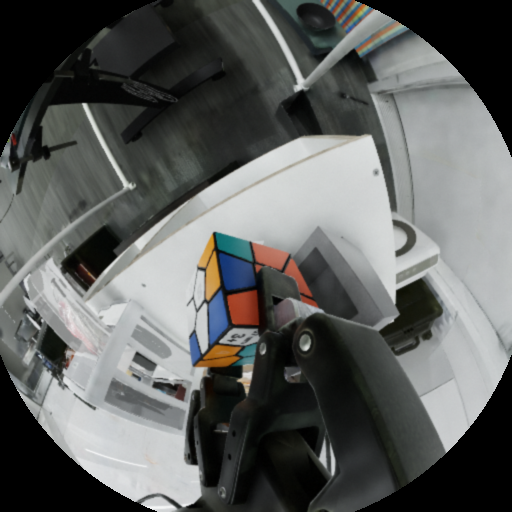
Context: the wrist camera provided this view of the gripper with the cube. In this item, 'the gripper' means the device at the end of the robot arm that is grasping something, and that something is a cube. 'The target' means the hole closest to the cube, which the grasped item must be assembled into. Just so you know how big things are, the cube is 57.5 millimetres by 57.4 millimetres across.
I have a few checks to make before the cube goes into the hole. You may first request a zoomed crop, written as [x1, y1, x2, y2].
[170, 200, 440, 470]
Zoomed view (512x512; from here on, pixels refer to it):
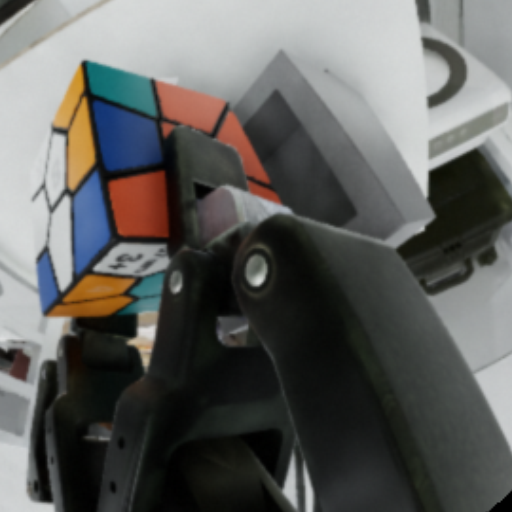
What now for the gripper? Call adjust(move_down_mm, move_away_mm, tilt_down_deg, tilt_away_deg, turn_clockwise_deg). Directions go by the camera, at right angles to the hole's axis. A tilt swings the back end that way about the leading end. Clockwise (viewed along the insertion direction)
adjust(-6.1, -3.3, 0, 0, 0)
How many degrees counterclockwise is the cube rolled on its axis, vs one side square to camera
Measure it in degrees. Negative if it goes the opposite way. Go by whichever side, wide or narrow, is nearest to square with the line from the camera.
34.4
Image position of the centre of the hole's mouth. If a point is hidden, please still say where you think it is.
(261, 194)
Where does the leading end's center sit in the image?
(210, 207)
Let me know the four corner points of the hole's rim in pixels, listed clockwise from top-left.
(276, 87), (358, 213), (241, 295), (195, 179)
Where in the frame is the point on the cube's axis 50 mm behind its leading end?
(80, 197)
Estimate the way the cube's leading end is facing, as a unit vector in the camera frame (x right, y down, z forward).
[0.83, 0.21, 0.52]
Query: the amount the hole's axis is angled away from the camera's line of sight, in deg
40.9 degrees
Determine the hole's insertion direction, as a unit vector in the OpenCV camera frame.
[0.83, 0.20, 0.52]
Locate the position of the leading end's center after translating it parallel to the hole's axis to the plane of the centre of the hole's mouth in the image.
(254, 209)
